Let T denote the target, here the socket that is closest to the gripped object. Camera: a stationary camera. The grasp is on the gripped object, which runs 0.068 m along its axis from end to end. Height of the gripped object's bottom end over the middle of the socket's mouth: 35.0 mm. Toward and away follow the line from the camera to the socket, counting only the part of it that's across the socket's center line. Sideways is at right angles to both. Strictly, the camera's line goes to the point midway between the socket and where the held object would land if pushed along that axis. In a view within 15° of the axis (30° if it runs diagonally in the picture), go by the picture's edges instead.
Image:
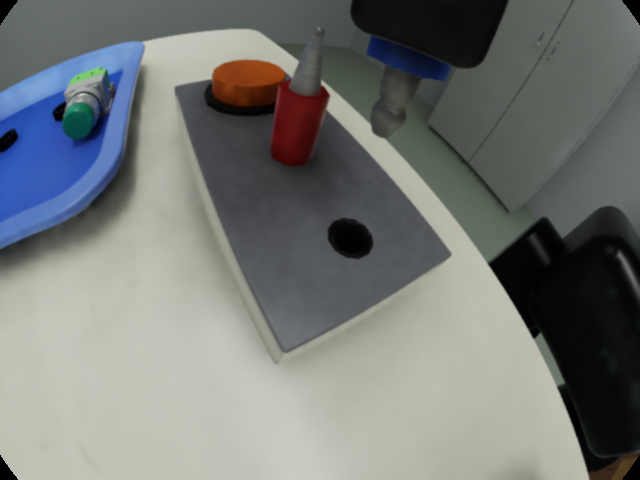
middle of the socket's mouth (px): [350, 237]
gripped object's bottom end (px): [381, 133]
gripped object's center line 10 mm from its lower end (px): [394, 96]
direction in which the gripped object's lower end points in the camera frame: [-0.16, 0.57, 0.80]
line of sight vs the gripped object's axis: 62°
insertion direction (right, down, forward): [-0.23, 0.54, 0.81]
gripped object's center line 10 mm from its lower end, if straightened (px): [398, 97]
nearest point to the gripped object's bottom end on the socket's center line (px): [399, 151]
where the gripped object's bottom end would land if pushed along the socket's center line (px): [339, 221]
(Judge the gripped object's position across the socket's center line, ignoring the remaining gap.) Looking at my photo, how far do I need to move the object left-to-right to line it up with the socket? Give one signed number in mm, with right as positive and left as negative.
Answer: +5 mm
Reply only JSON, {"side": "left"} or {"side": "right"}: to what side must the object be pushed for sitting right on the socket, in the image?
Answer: {"side": "right"}
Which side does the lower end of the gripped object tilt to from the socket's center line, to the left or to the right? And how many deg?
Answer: 5° right
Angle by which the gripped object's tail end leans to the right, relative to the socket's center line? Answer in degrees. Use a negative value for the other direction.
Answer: -5
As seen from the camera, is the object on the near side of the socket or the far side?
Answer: far
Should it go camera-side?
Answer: Yes.
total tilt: 5°
